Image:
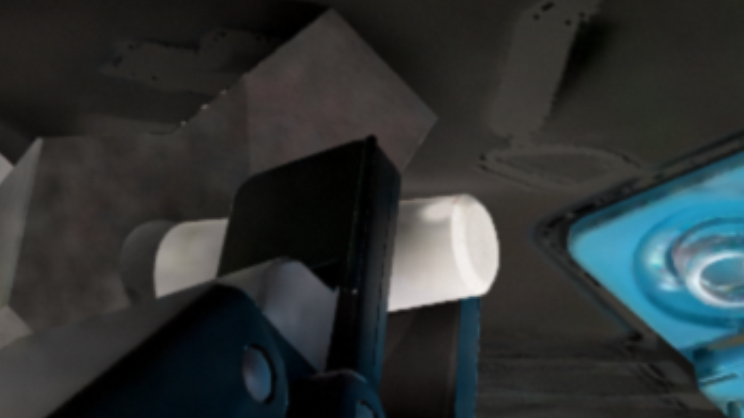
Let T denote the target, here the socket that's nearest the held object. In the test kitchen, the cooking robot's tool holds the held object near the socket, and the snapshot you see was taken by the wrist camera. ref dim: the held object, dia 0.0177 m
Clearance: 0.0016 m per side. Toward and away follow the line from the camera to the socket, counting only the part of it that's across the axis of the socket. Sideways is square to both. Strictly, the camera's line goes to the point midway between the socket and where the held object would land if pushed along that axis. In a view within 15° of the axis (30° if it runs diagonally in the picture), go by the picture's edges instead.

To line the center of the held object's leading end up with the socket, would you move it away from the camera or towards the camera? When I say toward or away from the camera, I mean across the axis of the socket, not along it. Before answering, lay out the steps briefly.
Leading end at (191, 284), socket at (180, 282)
Gap along the axis ≈ 4.2 mm
Pushed straight in, it lands at (176, 296)
Its miss has a component of 12.8 px towards the camera
Scale that way ≈ 4.97 px/mm
Offset = 12.8 / 4.97 = 2.6 mm
=> Away
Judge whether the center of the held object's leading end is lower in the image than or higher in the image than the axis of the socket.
Lower
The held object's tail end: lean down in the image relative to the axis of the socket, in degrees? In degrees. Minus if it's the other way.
25
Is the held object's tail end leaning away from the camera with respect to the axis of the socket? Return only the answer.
Yes
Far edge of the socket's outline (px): (218, 250)
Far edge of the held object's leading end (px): (220, 256)
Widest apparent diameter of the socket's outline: 141 px
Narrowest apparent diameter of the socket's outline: 103 px
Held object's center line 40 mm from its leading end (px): (446, 248)
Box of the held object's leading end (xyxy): [152, 223, 227, 345]
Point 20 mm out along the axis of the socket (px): (257, 217)
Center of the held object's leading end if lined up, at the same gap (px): (195, 269)
